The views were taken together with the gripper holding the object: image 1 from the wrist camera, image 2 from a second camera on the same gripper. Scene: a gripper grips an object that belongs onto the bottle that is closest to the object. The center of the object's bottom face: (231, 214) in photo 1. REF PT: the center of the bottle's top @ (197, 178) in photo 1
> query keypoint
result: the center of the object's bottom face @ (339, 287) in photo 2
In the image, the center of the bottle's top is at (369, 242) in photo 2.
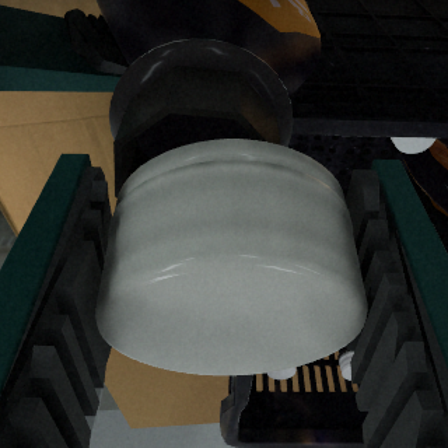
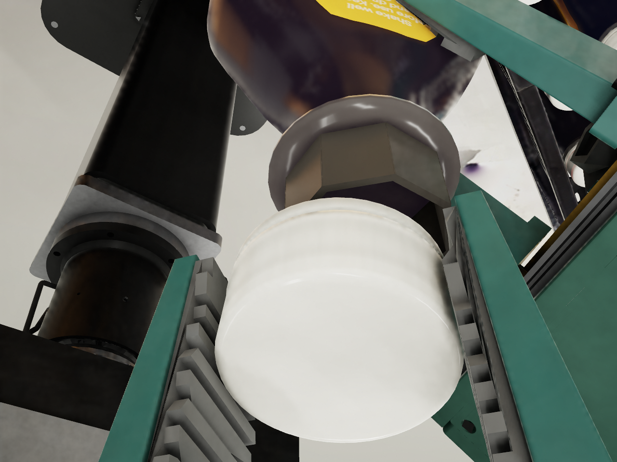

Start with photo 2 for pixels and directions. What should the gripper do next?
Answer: Tilt the object's rear end 3° right and 11° to the far side, pivoting on its leading end. Shift the object 6.1 mm right. Then guide it straight on.
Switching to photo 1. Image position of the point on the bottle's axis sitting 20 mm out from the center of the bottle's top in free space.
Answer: (187, 269)
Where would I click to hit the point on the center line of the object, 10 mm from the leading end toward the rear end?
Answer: (232, 271)
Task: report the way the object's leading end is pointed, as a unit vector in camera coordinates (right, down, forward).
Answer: [-0.03, -0.68, 0.73]
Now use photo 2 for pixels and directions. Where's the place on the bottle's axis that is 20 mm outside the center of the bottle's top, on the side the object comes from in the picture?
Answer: (381, 333)
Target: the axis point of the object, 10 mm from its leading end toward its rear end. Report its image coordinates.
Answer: (338, 328)
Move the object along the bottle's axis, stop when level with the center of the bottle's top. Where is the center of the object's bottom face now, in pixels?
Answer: (336, 249)
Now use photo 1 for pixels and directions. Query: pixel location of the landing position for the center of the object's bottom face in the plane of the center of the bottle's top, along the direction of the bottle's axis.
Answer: (232, 179)
